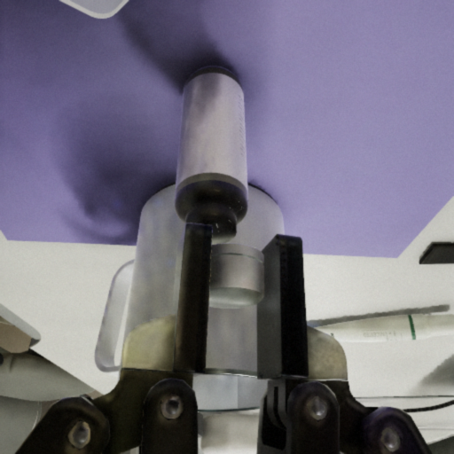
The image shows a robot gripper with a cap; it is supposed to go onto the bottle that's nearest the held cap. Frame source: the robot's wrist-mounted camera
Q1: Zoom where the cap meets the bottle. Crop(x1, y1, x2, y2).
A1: crop(170, 190, 300, 320)
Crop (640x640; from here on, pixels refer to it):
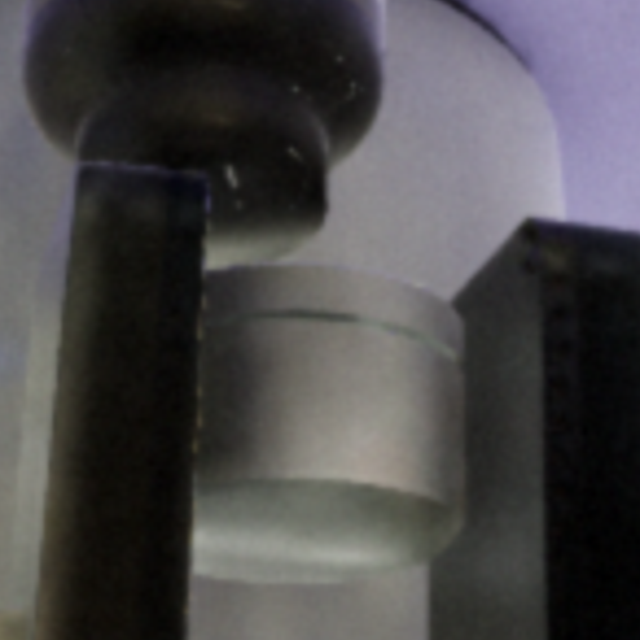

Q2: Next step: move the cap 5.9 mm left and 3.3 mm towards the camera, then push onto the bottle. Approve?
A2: No. Swing the cap's tail end 6° towards the camera, pivoting on its leading end. Then make that move, and push it straight on.
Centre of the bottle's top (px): (200, 208)
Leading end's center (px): (292, 331)
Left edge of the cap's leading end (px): (120, 329)
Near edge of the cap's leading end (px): (296, 258)
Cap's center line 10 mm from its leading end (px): (292, 482)
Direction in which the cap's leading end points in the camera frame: [0.01, -0.89, 0.46]
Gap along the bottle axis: 7.1 mm
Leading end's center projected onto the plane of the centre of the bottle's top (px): (292, 236)
